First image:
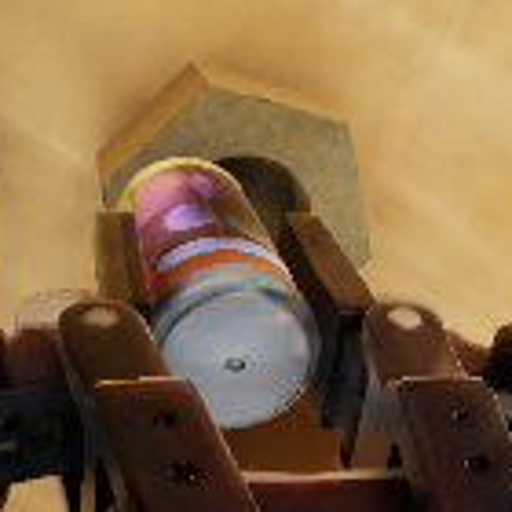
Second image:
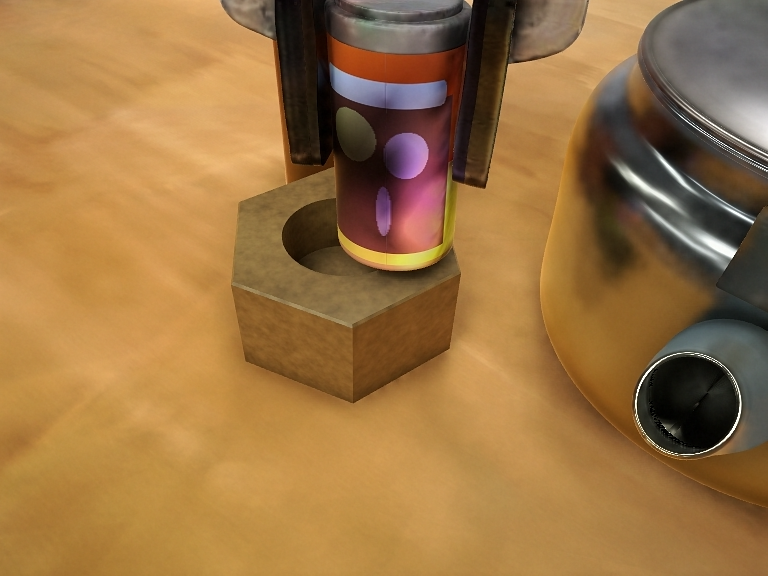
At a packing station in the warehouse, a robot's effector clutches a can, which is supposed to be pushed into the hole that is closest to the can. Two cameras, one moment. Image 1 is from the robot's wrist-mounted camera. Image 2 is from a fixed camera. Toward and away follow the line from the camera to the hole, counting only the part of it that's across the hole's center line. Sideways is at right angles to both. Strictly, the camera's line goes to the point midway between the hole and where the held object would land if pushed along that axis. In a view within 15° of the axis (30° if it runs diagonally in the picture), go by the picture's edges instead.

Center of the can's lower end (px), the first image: (181, 217)
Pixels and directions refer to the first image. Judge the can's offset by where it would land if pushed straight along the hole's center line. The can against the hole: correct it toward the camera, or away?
away
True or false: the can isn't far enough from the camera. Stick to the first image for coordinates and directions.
True
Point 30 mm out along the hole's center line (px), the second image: (342, 126)
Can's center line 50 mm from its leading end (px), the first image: (218, 346)
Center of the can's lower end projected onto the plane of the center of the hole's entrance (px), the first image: (180, 214)
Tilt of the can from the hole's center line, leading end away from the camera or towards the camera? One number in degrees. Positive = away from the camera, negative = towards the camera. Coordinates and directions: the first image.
-5.1
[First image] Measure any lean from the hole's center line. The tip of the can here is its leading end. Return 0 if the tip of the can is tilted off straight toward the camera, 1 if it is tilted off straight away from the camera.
0
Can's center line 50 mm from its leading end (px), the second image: (407, 26)
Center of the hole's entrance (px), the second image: (344, 234)
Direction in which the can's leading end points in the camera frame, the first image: [0.02, -0.44, 0.90]
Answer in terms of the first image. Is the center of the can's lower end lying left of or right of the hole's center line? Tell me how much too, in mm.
Left, 11 mm
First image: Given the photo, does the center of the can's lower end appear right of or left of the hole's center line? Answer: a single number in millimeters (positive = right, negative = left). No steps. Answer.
-11
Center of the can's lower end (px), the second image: (395, 240)
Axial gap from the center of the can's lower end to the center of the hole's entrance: 2 mm
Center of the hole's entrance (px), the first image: (241, 224)
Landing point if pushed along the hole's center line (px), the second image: (394, 246)
